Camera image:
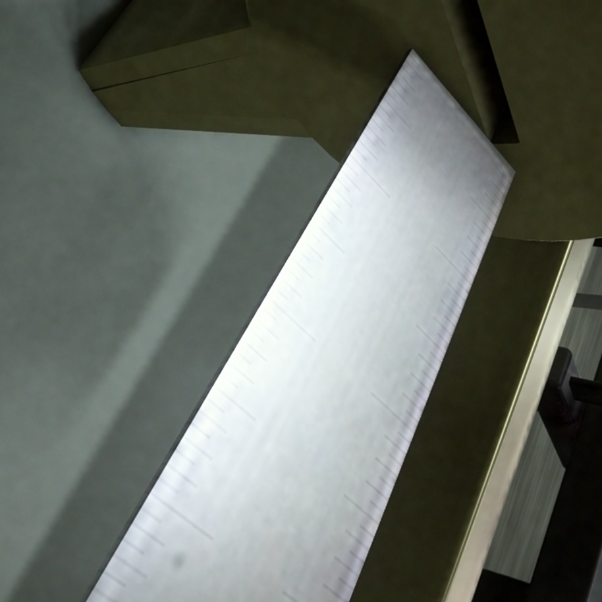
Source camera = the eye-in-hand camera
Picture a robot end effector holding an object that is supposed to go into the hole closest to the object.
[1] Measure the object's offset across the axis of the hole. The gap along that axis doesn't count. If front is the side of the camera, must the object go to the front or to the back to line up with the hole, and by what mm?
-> To the front, 4.0 mm.
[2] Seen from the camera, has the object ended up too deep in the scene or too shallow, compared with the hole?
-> Too deep
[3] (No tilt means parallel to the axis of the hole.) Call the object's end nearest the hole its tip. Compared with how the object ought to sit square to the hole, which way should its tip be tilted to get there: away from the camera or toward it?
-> Toward it
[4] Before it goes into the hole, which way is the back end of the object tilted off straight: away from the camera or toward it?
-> The back end is tilted 10.0° toward the camera.
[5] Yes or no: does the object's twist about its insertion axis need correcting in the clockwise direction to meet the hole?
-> Yes
